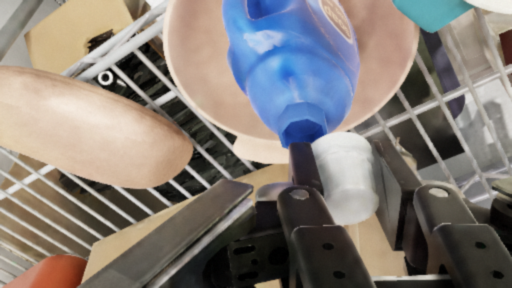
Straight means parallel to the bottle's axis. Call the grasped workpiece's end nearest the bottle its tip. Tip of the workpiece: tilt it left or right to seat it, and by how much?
Right by 3°
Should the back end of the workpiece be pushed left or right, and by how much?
Left, 3°
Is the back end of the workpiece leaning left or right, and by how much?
Right, 3°
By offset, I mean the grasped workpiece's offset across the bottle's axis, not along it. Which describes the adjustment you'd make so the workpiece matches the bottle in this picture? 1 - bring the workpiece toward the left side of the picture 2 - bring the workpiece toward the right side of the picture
1
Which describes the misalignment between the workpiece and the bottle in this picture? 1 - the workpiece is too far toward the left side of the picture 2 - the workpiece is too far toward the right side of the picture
2
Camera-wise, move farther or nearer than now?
Farther
